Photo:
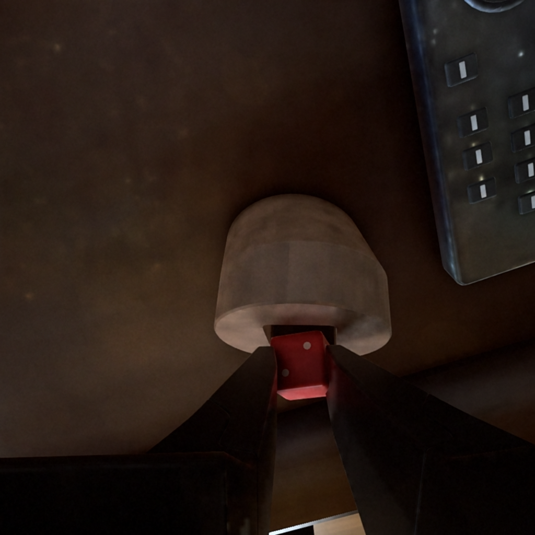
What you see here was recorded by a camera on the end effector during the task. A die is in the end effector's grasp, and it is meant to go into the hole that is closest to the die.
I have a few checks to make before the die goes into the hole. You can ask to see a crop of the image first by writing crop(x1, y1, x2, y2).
crop(220, 260, 350, 390)
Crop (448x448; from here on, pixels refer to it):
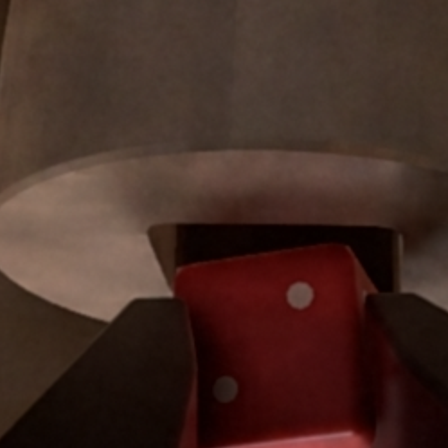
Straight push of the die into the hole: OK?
Not yet. Swing the die's tail end 6° left, pivoting on its leading end. Twist it 10° clockwise, as seen from its tail end. Then push it straight in.
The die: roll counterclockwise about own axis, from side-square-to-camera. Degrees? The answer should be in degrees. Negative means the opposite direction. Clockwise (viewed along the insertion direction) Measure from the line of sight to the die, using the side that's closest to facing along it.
13
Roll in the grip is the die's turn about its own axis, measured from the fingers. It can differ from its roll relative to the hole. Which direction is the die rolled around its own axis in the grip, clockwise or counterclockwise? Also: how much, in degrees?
Counterclockwise, 20°
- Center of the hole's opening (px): (279, 266)
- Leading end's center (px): (278, 276)
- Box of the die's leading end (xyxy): [165, 233, 384, 313]
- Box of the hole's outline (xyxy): [140, 222, 403, 305]
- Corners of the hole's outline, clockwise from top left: (140, 222), (403, 225), (401, 305), (174, 301)
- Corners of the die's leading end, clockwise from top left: (165, 261), (349, 233), (384, 289), (218, 313)
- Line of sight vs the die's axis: 71°
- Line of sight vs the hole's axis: 72°
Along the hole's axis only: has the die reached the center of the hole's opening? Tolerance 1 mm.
Yes
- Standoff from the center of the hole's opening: 1 mm
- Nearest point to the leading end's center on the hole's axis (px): (278, 277)
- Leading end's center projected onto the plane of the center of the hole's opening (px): (279, 264)
